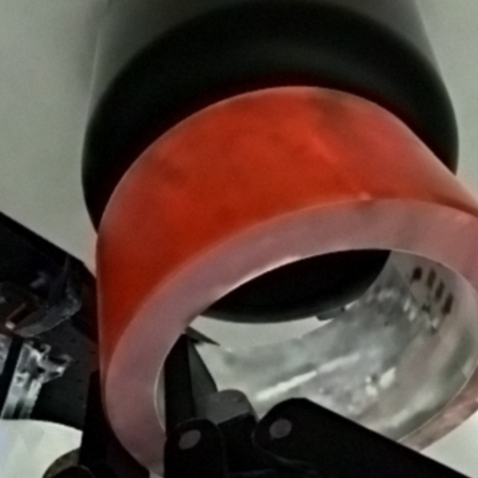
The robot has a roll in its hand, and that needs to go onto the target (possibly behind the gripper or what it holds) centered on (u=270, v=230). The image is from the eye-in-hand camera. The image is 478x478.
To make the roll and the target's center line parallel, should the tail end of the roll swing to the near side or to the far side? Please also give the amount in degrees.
6 degrees to the far side

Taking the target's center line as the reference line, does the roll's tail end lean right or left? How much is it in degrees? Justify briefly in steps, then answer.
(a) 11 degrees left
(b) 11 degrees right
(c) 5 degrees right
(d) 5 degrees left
Leading end at [269, 255]
30 mm back along its center line: [298, 327]
If it were straight, that would be at [276, 338]
The difference has a component of 22.5 px right
At about 3.95 px/mm, that's 22.5 / 3.95 = 5.7 mm
Its tail end leans asin(5.7 / 30) = 11° that way, so its leading end points left
=> b

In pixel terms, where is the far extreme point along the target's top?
[278, 314]

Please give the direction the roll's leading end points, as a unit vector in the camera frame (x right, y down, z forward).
[-0.16, -0.69, 0.71]

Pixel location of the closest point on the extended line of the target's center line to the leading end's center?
[273, 259]
